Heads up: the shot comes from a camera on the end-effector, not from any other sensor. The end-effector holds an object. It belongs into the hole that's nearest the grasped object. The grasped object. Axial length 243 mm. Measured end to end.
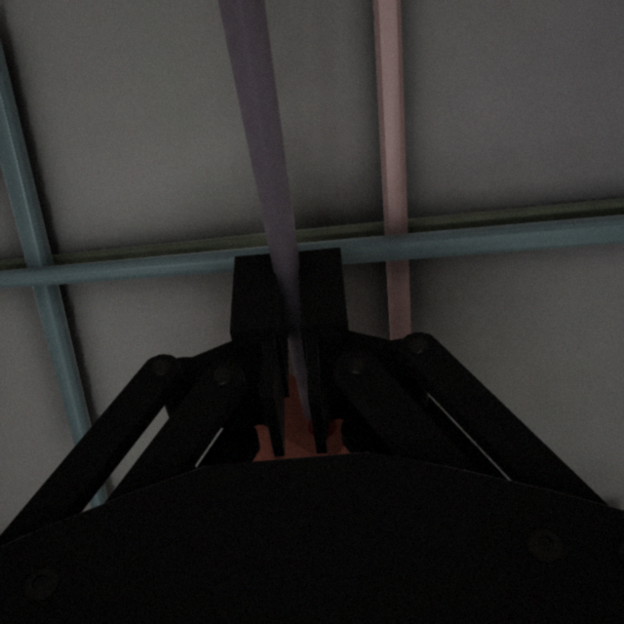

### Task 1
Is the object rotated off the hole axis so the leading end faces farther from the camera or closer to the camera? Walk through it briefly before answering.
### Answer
Leading end at [311, 416]
50 mm back along its center line: [286, 266]
If it were straight, that would be at [291, 280]
The difference has a component of 15.2 px farther from the camera
At about 4.4 px/mm, that's 15.2 / 4.4 = 3.5 mm
Its back end leans asin(3.5 / 50) = 4° that way, so its leading end points closer to the camera
=> Closer
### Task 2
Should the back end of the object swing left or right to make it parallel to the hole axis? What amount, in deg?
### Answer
1° right
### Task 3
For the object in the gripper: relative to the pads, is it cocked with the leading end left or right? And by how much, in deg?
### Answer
0°
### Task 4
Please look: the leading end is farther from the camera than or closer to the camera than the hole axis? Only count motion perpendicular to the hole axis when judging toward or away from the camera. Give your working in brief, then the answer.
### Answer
Leading end at [311, 416], hole at [322, 425]
Gap along the axis ≈ 1.5 mm
Pushed straight in, it lands at [312, 419]
Its miss has a component of 7.6 px farther from the camera
Scale that way ≈ 3.89 px/mm
Offset = 7.6 / 3.89 = 2.0 mm
=> Farther
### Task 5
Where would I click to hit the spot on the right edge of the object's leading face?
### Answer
[319, 415]
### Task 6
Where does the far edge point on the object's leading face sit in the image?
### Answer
[310, 409]
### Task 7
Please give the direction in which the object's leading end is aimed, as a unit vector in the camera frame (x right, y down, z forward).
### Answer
[0.09, 0.64, 0.76]
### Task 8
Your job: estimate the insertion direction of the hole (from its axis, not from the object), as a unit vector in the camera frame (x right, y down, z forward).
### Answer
[0.07, 0.59, 0.81]
